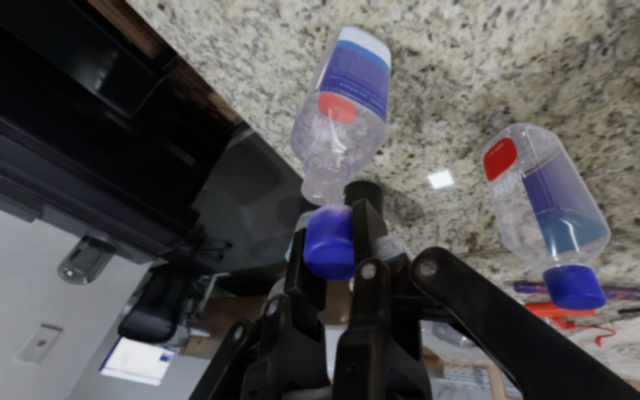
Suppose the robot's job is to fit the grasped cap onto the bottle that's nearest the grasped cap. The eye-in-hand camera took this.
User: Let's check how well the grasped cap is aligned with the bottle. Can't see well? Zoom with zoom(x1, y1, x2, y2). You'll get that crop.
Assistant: zoom(270, 140, 430, 300)
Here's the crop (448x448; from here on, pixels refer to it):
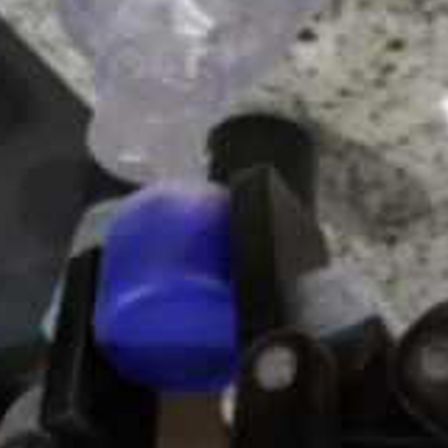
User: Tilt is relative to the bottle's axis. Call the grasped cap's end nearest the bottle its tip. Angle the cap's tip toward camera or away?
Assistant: toward
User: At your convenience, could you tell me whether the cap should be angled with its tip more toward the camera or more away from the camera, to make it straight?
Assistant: Toward
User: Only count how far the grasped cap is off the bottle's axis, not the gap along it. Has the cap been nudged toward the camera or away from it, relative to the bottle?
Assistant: Toward it
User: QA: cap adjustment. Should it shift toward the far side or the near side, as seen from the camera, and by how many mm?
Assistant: Far side, 6.6 mm
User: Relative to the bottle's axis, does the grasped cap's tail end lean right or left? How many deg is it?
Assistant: 5.5° right
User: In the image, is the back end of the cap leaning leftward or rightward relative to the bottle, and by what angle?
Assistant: Rightward, 5.5°
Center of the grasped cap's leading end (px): [187, 243]
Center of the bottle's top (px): [144, 149]
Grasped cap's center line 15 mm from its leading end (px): [185, 305]
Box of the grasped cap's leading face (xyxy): [104, 178, 271, 299]
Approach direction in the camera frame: [0.19, -0.77, 0.61]
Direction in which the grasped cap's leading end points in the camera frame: [0.07, -0.61, 0.79]
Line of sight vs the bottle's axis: 51.1°
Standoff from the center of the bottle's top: 24.9 mm
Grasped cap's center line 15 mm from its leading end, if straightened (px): [173, 315]
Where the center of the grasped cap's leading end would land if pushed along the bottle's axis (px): [206, 141]
